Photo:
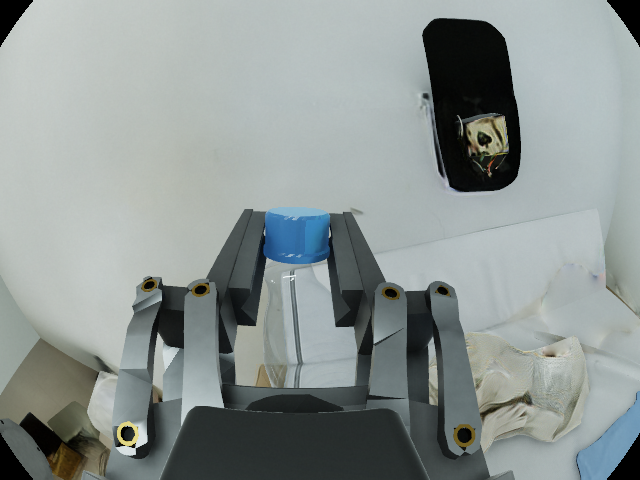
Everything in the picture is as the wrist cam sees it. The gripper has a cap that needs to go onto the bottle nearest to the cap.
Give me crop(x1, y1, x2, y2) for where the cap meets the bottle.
crop(230, 180, 360, 310)
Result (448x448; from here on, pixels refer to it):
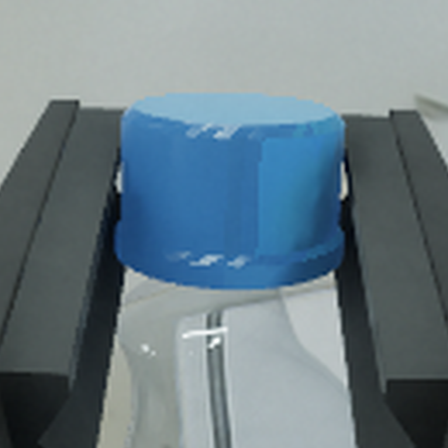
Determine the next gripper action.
Swing the cap's upper end 17 degrees to the left and 8 degrees nearer to the camera, pivoting on its leading end. Move the cap 6.9 mm to the left and 2.8 mm further from the camera. Then slide it straight on.
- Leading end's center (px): (229, 250)
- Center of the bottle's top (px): (195, 300)
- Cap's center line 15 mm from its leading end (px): (232, 148)
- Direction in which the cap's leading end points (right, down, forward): [-0.05, 0.96, 0.26]
